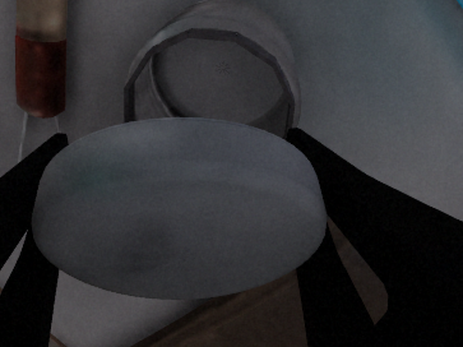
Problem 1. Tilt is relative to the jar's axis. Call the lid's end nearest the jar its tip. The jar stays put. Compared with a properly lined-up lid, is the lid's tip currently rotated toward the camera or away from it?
The tip is rotated 18.6° toward the camera.

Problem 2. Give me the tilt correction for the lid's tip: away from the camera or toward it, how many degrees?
Away from the camera, 18.6°

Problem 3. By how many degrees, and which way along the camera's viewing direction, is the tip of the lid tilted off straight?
18.6° toward the camera

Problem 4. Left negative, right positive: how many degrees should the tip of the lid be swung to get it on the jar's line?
16.3°

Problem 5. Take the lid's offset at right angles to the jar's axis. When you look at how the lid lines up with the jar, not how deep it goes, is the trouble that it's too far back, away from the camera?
Yes

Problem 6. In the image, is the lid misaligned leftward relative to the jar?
No

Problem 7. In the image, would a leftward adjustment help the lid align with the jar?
Yes

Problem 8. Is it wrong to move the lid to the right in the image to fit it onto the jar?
Yes
